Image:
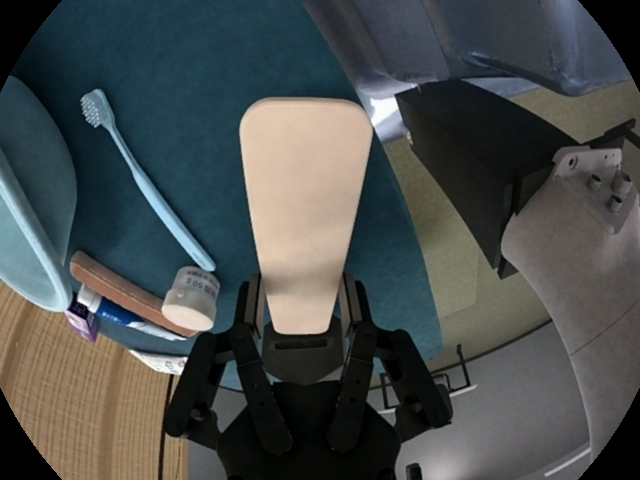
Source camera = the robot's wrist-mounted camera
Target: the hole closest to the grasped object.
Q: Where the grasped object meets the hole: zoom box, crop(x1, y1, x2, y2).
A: crop(140, 200, 370, 430)
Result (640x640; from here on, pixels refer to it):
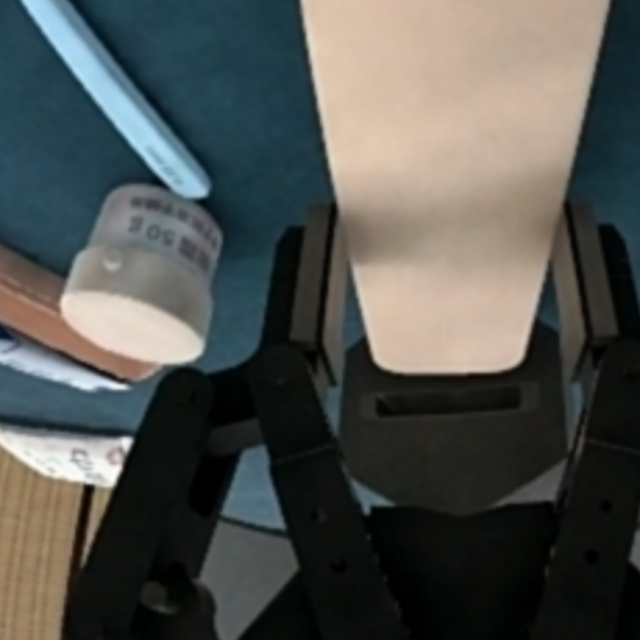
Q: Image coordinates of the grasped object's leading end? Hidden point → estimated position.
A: (448, 366)
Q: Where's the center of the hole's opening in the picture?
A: (446, 402)
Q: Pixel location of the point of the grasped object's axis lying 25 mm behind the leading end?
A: (448, 337)
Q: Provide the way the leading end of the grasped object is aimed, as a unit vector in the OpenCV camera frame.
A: [-0.07, 0.68, 0.73]
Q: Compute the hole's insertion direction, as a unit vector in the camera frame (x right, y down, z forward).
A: [0.20, 0.68, 0.70]
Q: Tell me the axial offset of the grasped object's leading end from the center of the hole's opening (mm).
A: 7.1
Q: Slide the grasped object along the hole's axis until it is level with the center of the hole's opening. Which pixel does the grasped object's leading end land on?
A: (453, 373)
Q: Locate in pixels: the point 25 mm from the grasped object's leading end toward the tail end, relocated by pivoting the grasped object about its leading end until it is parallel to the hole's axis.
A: (428, 336)
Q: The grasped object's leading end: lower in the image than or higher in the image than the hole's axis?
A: higher
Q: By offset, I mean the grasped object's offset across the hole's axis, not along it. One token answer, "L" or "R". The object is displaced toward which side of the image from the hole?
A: R
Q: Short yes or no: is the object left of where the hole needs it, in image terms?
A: No
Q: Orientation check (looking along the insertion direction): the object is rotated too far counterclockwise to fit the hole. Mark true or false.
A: True
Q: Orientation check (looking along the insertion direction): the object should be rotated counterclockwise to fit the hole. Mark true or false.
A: False
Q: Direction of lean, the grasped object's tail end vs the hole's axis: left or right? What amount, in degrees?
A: 15° right
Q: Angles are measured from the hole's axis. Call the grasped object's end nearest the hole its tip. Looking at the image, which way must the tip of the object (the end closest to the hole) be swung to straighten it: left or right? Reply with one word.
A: right
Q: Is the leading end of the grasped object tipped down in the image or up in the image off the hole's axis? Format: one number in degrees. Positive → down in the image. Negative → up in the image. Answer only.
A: -1
